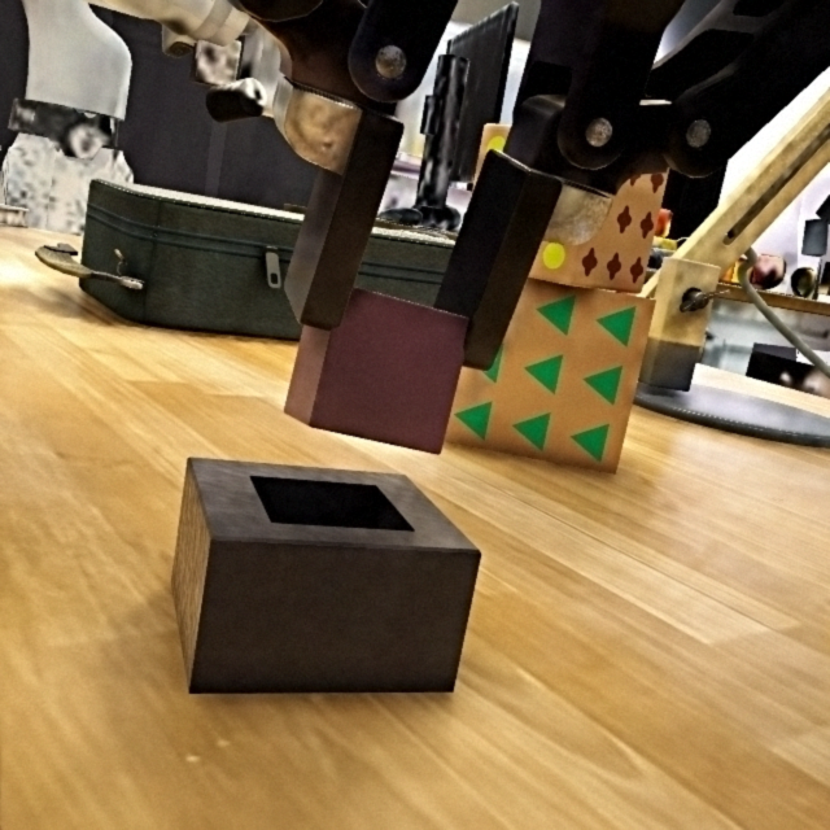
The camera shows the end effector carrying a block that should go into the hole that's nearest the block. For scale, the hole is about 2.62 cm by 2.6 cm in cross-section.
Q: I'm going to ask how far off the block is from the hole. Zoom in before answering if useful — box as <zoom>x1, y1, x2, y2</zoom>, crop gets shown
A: <zoom>190, 280, 510, 600</zoom>
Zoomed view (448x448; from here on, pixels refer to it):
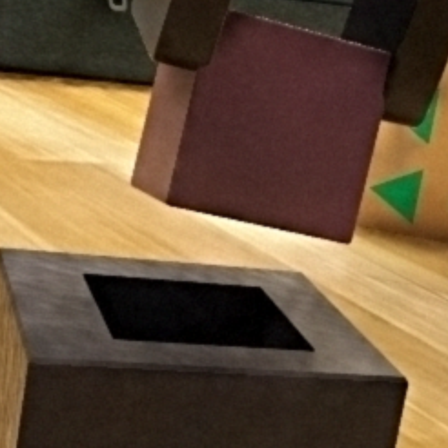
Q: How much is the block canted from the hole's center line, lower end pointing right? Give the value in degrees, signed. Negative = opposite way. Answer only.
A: -4
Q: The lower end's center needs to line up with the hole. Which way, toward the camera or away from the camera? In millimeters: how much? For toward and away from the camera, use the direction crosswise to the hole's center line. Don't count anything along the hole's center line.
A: 6.5 mm toward
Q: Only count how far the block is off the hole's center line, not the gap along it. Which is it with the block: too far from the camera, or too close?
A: Too far from the camera, 6.5 mm.
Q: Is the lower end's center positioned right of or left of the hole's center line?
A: Right
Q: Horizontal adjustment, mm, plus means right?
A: -3.4 mm
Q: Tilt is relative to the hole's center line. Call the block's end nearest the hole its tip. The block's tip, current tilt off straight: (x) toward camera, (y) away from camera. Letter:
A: x
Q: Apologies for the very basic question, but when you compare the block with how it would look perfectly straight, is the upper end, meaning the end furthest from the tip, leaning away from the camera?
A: Yes
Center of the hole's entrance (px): (194, 310)
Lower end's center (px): (235, 214)
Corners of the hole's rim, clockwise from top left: (81, 273), (260, 286), (316, 351), (113, 339)
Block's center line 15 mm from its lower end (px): (261, 107)
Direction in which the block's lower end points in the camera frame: [-0.23, 0.97, 0.02]
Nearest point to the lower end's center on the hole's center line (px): (208, 221)
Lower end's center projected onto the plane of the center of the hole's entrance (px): (220, 300)
